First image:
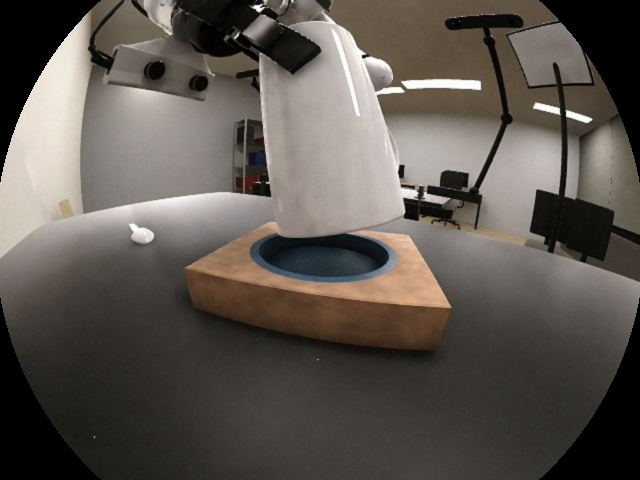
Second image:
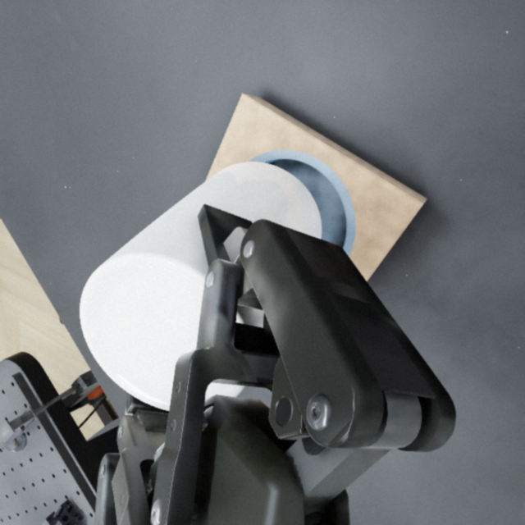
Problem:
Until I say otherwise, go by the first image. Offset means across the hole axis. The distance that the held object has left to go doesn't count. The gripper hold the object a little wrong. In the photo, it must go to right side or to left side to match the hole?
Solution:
Left side
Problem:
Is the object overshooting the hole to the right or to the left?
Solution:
right
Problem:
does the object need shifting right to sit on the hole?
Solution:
no
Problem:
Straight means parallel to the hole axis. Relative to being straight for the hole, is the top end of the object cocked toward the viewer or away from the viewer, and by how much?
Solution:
Away from the viewer, 4°
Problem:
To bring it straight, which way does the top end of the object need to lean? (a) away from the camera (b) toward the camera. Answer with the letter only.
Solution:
b
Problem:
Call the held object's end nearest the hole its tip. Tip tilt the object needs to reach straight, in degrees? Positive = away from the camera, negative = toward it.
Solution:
+4°
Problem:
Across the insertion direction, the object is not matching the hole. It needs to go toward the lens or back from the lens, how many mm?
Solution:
Toward the lens, 4 mm.
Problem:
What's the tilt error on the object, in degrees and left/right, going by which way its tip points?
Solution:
13° right
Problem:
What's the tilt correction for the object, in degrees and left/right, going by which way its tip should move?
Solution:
13° left
